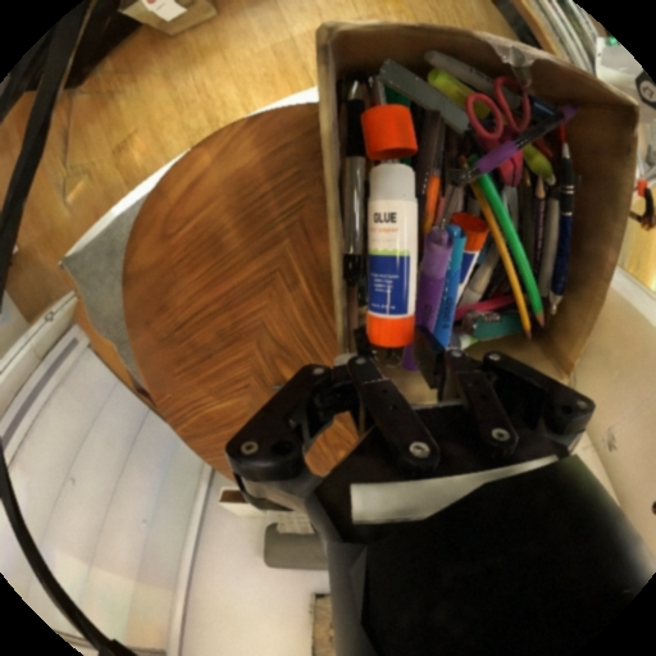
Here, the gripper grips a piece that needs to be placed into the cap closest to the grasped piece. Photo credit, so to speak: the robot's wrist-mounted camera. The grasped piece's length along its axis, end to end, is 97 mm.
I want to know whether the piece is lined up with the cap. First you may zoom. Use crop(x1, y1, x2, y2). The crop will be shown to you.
crop(260, 110, 520, 370)
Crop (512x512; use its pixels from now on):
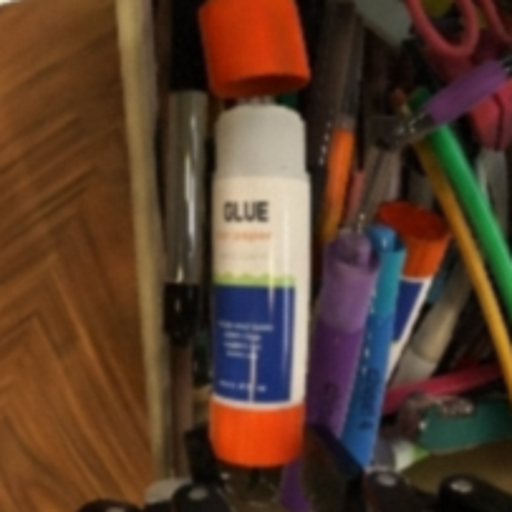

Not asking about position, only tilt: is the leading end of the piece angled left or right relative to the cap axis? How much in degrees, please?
Right, 6.4 deg

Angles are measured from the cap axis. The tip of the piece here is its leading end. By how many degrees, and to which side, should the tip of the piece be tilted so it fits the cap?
6.4° to the left

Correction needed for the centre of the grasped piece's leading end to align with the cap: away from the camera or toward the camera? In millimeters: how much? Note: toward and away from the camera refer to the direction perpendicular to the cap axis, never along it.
Hard to tell from this view: probably between 9.0 mm toward and 4.0 mm away. A closer look or another angle would help.

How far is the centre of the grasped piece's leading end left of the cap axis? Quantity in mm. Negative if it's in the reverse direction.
1.9

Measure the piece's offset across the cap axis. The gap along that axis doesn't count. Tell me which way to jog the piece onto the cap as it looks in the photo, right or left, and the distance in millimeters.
Right, 1.9 millimeters

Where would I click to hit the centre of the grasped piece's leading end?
(259, 114)

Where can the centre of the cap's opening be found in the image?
(261, 86)

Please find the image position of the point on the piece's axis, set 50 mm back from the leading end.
(263, 291)

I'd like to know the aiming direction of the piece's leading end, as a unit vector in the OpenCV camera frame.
[-0.03, -0.96, -0.27]

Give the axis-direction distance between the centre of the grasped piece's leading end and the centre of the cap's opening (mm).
7.9 mm

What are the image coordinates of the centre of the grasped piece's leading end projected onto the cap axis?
(265, 113)

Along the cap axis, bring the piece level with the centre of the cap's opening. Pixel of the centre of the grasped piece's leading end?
(254, 87)
